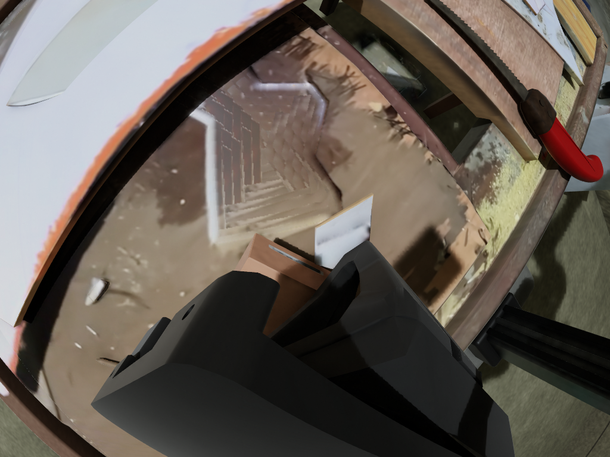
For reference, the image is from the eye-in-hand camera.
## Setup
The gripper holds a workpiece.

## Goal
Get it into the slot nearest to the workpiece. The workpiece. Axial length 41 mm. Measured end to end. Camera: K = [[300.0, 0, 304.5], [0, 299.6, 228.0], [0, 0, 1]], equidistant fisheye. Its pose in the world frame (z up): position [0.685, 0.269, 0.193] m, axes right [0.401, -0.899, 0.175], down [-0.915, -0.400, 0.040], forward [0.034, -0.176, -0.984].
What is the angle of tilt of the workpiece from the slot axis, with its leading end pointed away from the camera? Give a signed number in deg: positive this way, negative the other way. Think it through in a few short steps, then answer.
If it were straight, the workpiece would be seen about 68° from end-on
It's seen about 69° from end-on
Its rear end leans 69 - 68 = 1° away from the camera, so its leading end points towards the camera
Final answer: -1

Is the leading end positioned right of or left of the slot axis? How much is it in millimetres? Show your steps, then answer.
Leading end at x=320, y=266, slot at x=296, y=260
Gap along the axis ≈ 2.4 mm
Pushed straight in, it lands at x=317, y=270
Its miss has a component of 23.1 px right
Scale that way ≈ 2.17 px/mm
Offset = 23.1 / 2.17 = 10.6 mm
Final answer: Right, 10.6 mm

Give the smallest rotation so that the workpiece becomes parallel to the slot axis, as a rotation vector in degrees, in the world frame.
[0, -1, 0]

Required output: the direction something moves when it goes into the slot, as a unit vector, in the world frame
[-0.93, 0.09, -0.36]

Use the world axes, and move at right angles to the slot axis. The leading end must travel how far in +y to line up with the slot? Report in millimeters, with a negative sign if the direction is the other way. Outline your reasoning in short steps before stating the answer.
Move right ≈ -10.6 mm, along [-0.19, -0.95, 0.24]
Move away from the camera ≈ -3.8 mm, along [0.32, -0.29, -0.90]
y: -10.6 × -0.95 + -3.8 × -0.29 = 11.2 mm
Final answer: +11.2

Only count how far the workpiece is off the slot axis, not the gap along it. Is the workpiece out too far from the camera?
Yes

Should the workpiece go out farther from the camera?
No

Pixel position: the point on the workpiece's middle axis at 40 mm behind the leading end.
x=369, y=194

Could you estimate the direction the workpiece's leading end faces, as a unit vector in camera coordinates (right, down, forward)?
[-0.52, 0.81, 0.29]

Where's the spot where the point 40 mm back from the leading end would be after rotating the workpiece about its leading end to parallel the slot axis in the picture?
x=370, y=195
